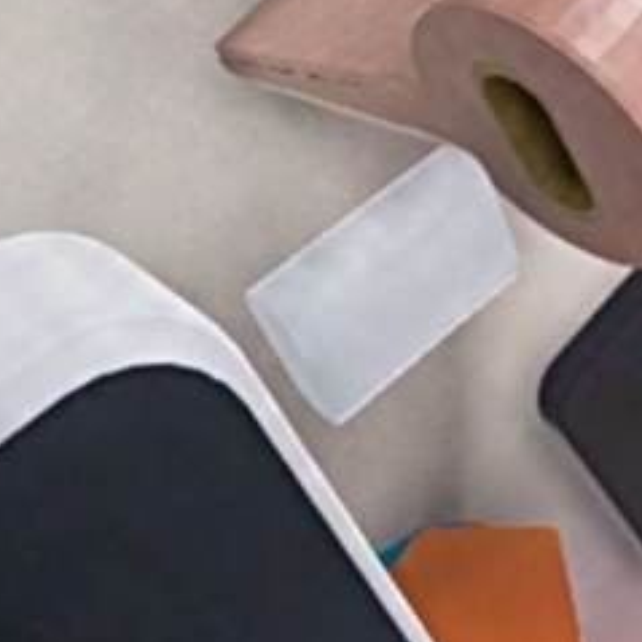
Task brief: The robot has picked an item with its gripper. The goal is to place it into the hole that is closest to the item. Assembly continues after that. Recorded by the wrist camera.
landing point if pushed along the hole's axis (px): x=516, y=174
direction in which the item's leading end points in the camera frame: [0.74, -0.61, 0.30]
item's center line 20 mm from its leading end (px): x=310, y=350
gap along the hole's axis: 5 mm
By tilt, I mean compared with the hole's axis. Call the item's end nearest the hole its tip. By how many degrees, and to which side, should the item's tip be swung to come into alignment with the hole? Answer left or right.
7 degrees, left
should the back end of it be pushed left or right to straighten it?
right
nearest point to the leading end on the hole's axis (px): x=499, y=187
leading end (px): x=480, y=212
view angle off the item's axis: 64°
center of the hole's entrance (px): x=538, y=146
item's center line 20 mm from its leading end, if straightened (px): x=326, y=375
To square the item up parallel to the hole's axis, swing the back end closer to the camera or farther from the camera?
farther
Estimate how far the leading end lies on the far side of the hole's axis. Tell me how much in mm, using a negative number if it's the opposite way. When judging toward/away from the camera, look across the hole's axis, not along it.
8
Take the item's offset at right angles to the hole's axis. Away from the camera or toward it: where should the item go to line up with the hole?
Toward it
